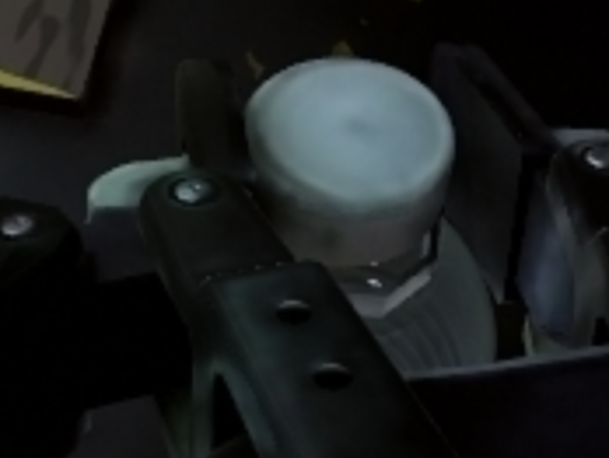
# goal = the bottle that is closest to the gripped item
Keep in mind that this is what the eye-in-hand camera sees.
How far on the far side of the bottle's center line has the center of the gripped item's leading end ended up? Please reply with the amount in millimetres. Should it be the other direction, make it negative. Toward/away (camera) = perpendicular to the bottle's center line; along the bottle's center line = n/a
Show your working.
Bottom at x=340, y=184, bottle at x=361, y=220
Gap along the axis ≈ 3.6 mm
Pushed straight on, it lands at x=338, y=195
Its miss has a component of 19.5 px to the far side
Scale that way ≈ 6.22 px/mm
Offset = 19.5 / 6.22 = 3.1 mm
Answer: 3.1

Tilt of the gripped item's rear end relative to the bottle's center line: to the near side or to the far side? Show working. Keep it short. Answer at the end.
If it were straight, the gripped item would be seen about 28° from end-on
It's seen about 41° from end-on
Its rear end leans 41 - 28 = 13° to the far side, so its bottom points to the near side
Answer: Far side

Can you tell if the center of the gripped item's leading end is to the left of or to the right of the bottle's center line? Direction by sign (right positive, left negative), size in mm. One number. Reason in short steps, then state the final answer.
Bottom at x=340, y=184, bottle at x=361, y=220
Gap along the axis ≈ 3.6 mm
Pushed straight on, it lands at x=338, y=195
Its miss has a component of 28.0 px left
Scale that way ≈ 6.95 px/mm
Offset = 28.0 / 6.95 = 4.0 mm
Answer: -4.0

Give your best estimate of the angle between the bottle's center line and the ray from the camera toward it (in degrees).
26 degrees

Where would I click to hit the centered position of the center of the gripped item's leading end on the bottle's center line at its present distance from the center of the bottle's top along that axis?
x=364, y=209

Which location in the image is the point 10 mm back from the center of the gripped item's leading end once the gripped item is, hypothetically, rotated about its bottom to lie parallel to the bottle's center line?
x=346, y=150
